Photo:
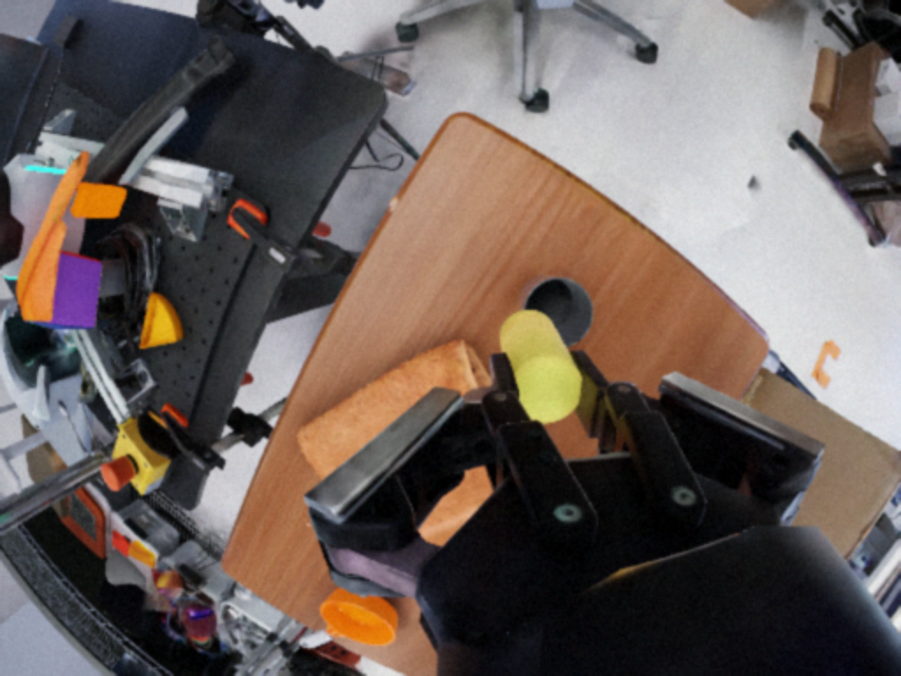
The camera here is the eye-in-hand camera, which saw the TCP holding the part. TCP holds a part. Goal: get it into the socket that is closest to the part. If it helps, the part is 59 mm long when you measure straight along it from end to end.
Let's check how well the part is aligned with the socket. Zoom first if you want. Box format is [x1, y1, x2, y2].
[400, 180, 660, 440]
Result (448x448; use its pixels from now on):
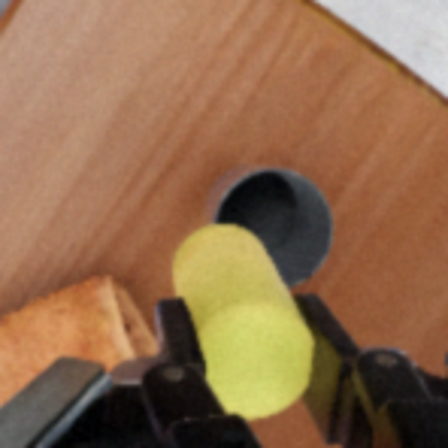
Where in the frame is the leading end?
[220, 269]
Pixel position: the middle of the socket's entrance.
[273, 230]
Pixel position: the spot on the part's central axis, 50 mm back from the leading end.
[247, 346]
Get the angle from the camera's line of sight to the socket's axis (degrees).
12°
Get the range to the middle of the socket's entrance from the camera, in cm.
24.4 cm
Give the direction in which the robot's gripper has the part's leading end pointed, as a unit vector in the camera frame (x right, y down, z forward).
[0.05, -0.37, 0.93]
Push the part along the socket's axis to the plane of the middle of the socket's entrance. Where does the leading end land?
[213, 251]
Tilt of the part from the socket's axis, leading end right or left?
left
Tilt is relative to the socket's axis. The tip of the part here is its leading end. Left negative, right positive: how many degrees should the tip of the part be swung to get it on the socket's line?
4°
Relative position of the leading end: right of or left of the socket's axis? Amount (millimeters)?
left, 21.4 mm
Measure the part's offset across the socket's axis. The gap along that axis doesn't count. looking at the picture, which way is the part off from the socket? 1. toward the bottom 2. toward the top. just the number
1
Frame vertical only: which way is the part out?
Toward the bottom
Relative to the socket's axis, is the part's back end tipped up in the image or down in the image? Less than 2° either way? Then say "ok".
down
